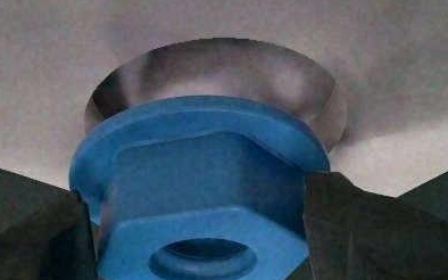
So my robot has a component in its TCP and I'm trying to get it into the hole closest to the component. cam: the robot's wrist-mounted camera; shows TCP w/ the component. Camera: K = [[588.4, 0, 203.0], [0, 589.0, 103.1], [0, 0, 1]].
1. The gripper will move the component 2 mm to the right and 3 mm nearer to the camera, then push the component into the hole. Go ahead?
Yes. It's already straight, so go ahead.
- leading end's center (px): (199, 175)
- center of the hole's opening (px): (215, 130)
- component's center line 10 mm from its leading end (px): (202, 244)
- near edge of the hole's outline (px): (213, 38)
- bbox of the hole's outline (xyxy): [83, 38, 347, 196]
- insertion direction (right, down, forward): [-0.04, -0.78, 0.63]
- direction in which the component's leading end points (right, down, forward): [-0.03, -0.77, 0.64]
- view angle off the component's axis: 57 deg
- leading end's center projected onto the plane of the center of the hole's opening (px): (198, 143)
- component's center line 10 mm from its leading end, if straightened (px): (202, 245)
